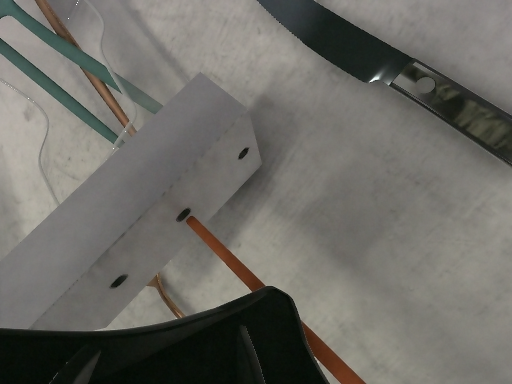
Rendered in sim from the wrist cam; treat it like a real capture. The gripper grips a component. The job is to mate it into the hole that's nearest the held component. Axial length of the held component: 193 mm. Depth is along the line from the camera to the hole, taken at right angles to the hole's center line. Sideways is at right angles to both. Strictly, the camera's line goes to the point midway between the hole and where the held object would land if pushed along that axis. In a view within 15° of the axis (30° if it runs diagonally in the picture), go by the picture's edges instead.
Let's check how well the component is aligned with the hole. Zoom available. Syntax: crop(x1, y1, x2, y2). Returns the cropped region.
crop(140, 160, 240, 260)
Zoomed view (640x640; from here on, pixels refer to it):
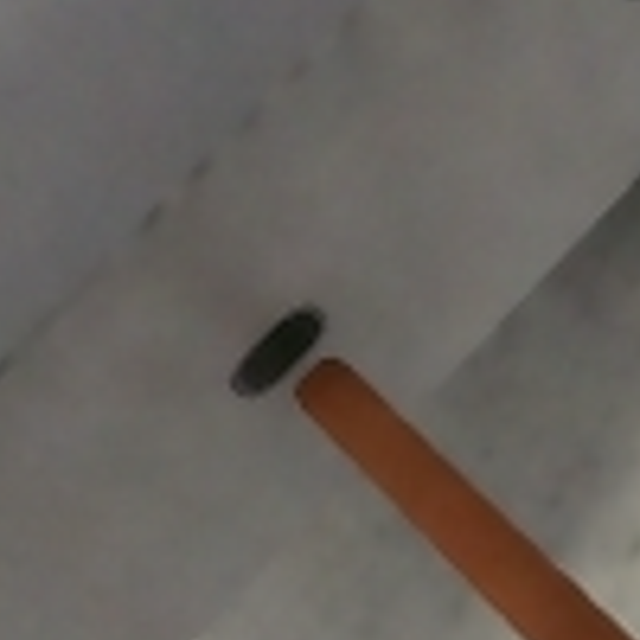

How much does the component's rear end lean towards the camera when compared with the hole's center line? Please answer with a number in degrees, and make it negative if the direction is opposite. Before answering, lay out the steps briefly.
If it were straight, the component would be seen about 68° from end-on
It's seen about 67° from end-on
Its rear end leans 68 - 67 = 1° towards the camera, so its leading end points away from the camera
Answer: 1

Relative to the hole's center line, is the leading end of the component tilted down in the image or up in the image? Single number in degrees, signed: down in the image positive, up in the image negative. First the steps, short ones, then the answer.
Leading end at (315, 375)
20 mm back along its center line: (498, 559)
If it were straight, that would be at (501, 558)
The difference has a component of 2.6 px down in the image
At about 14.3 px/mm, that's 2.6 / 14.3 = 0.2 mm
Its rear end leans asin(0.2 / 20) = 1° that way, so its leading end points up in the image
Answer: -1

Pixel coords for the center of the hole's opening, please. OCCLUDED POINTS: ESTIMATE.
(279, 352)

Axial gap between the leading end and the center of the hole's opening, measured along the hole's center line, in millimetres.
2.3 mm

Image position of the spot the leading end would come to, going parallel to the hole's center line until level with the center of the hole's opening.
(295, 355)

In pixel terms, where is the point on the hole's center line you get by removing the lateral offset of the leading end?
(300, 372)
